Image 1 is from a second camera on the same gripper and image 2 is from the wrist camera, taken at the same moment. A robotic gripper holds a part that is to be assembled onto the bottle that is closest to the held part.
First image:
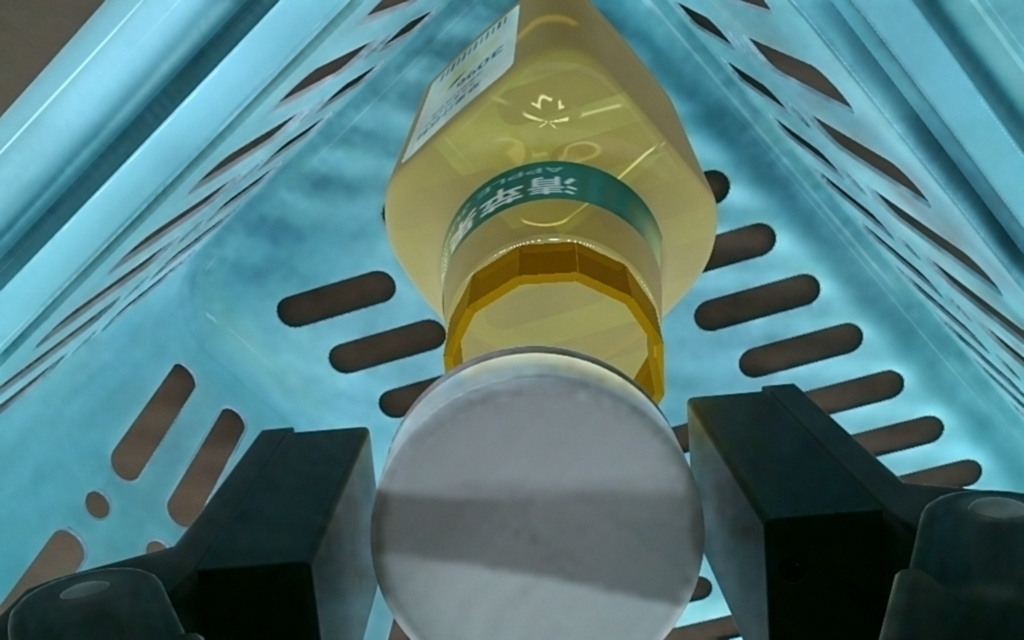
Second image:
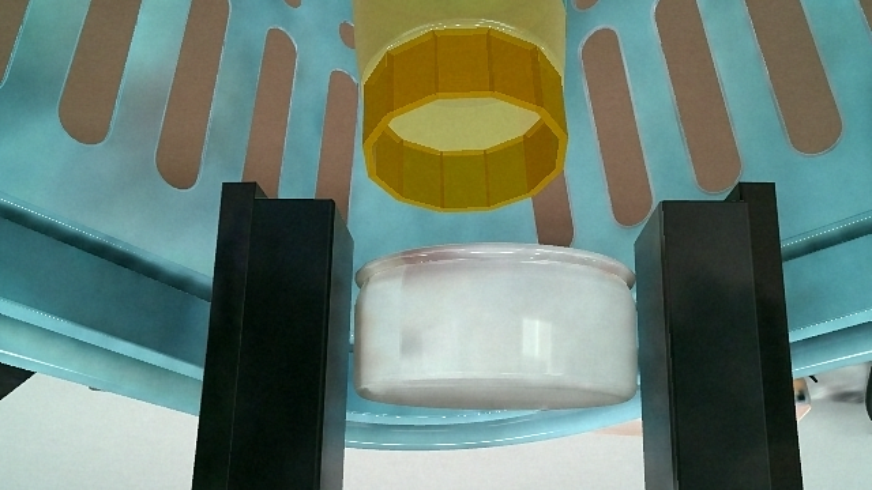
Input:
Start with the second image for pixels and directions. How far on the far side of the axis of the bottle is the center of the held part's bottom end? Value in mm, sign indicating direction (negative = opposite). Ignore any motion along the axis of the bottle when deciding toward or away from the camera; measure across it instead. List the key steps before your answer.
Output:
The second image: leading end at [493, 278], bottle at [465, 158]
The first image: leading end at [534, 494], bottle at [554, 374]
Let g be the gap along the axis, d the offset away from the second image's camera, and s the offset to the right in the second image
s ≈ 3.3 mm
In the second image it looks 17.1 mm out along the axis: 0.81 g + 0.59 d - 0.01 s = 17.1
In the first image it looks 15.2 mm out along the axis: 0.46 g - 0.89 d + 0.07 s = 15.2
Solving: g = 24.3 mm, d = -4.3 mm
=> -4.3

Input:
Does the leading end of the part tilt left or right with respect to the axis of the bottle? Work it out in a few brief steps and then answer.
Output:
Leading end at [493, 278]
10 mm back along its center line: [493, 348]
If it were straight, that would be at [497, 343]
The difference has a component of 4.1 px left
At about 7.32 px/mm, that's 4.1 / 7.32 = 0.6 mm
Its back end leans asin(0.6 / 10) = 3° that way, so its leading end points right
=> Right

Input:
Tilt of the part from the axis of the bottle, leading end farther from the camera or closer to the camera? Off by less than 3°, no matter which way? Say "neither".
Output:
Closer
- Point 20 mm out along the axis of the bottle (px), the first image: [556, 445]
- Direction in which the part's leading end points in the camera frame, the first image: [0.00, -0.16, 0.99]
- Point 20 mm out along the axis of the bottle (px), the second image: [470, 267]
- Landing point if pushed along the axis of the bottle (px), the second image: [485, 140]
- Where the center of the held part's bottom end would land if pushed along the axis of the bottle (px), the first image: [535, 402]
